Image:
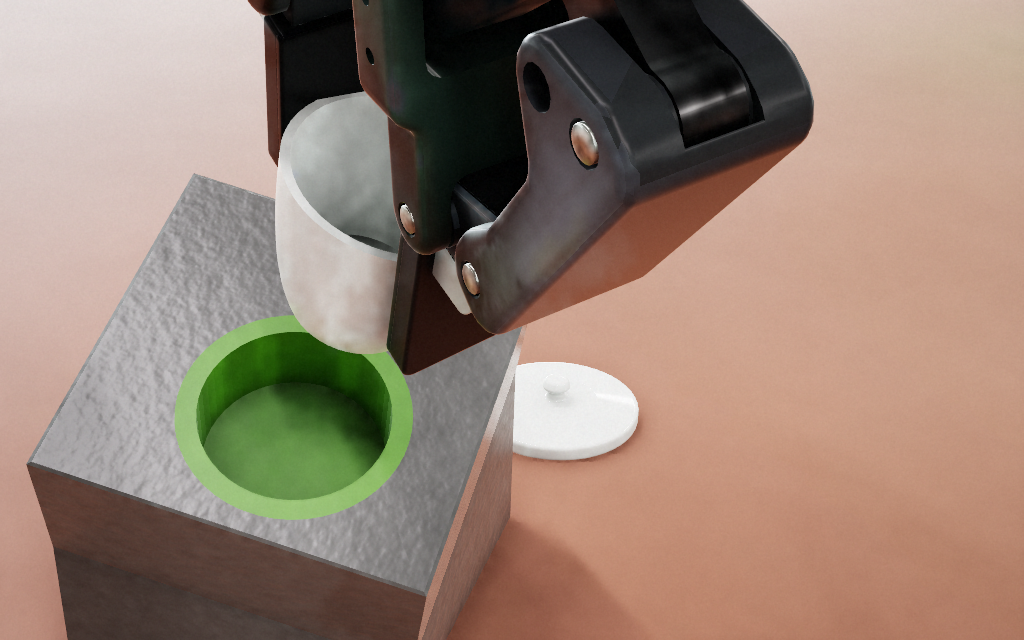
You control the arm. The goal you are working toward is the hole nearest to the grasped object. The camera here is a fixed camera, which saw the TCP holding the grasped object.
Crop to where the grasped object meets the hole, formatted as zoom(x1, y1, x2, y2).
zoom(30, 60, 610, 640)
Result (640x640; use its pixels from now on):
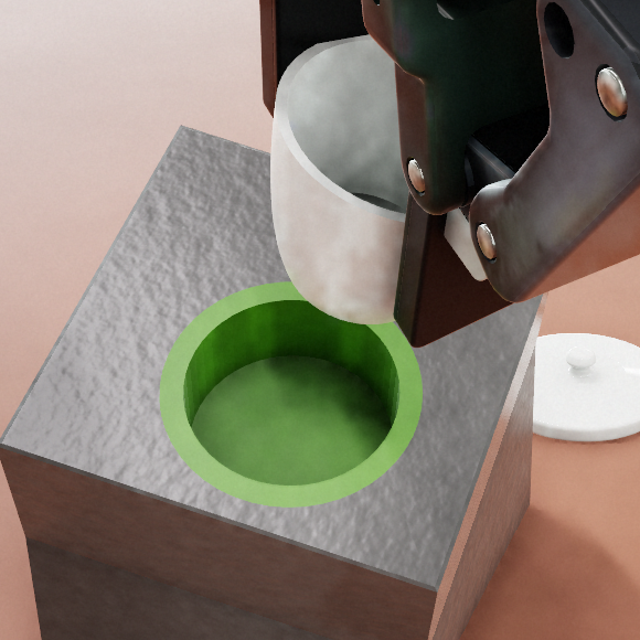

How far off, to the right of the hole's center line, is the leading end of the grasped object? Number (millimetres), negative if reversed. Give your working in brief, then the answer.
Leading end at (358, 265), hole at (292, 389)
Gap along the axis ≈ 36.5 mm
Pushed straight in, it lands at (351, 370)
Its miss has a component of 57.7 px right
Scale that way ≈ 5.14 px/mm
Offset = 57.7 / 5.14 = 11.2 mm
Answer: 11.2

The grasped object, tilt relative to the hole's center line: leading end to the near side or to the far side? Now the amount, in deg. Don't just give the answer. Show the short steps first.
Leading end at (358, 265)
30 mm back along its center line: (399, 150)
If it were straight, that would be at (365, 160)
The difference has a component of 14.2 px to the far side
At about 4.78 px/mm, that's 14.2 / 4.78 = 3.0 mm
Its tail end leans asin(3.0 / 30) = 6° that way, so its leading end points to the near side
Answer: 6 deg to the near side

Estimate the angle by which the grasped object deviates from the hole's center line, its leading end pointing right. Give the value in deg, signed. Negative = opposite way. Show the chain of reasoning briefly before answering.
Leading end at (358, 265)
30 mm back along its center line: (399, 150)
If it were straight, that would be at (365, 160)
The difference has a component of 33.6 px right
At about 6.15 px/mm, that's 33.6 / 6.15 = 5.5 mm
Its tail end leans asin(5.5 / 30) = 11° that way, so its leading end points left
Answer: -11

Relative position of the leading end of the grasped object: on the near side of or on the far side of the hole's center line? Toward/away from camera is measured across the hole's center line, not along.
far side

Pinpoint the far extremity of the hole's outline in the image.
(297, 300)

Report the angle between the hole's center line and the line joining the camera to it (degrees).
30

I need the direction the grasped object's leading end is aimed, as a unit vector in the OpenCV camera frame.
[-0.30, 0.62, 0.72]
